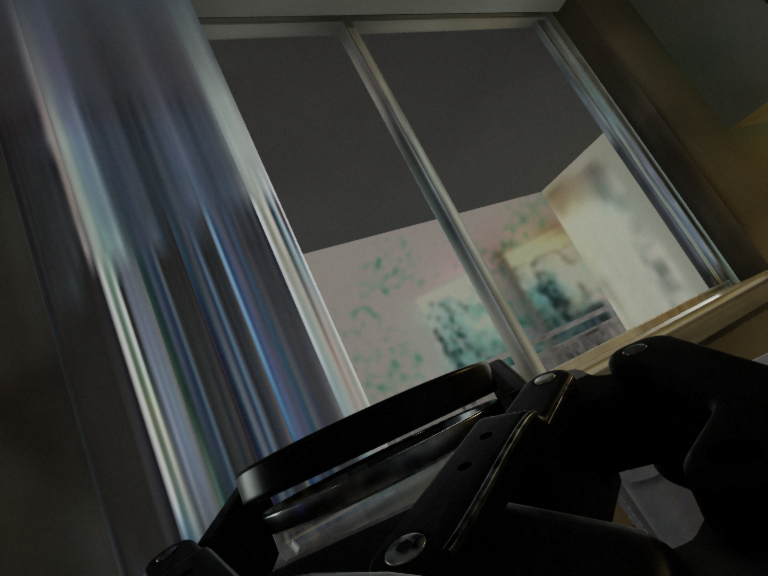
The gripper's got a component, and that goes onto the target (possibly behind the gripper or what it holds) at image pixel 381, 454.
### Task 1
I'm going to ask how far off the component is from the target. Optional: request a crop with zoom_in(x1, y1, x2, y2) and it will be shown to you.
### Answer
zoom_in(160, 166, 570, 576)
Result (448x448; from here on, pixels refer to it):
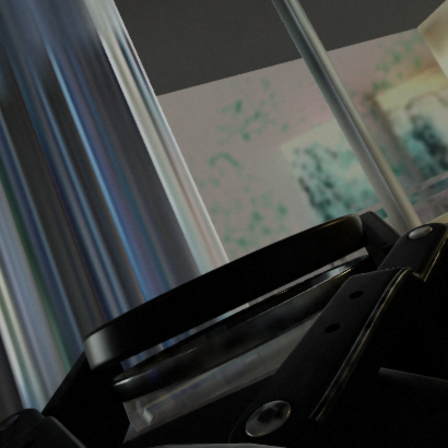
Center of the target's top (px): [241, 315]
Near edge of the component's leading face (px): [238, 307]
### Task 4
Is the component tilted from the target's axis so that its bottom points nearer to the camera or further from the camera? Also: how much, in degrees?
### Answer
1° nearer
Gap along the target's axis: 2.5 mm
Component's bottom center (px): [238, 305]
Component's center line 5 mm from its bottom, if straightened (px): [230, 288]
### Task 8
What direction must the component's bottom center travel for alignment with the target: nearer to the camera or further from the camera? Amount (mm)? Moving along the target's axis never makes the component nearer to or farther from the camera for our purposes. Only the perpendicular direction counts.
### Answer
Unclear from this view: probably between 28.0 mm nearer and 2.0 mm further. I'd look again from closer, or from another side.
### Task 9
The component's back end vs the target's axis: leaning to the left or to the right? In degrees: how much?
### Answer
1° right
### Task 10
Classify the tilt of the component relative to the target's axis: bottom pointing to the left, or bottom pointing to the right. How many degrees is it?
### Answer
1° left
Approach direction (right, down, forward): [0.42, 0.87, -0.25]
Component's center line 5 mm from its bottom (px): [230, 288]
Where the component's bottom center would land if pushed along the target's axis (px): [241, 314]
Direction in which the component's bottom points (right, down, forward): [0.41, 0.87, -0.27]
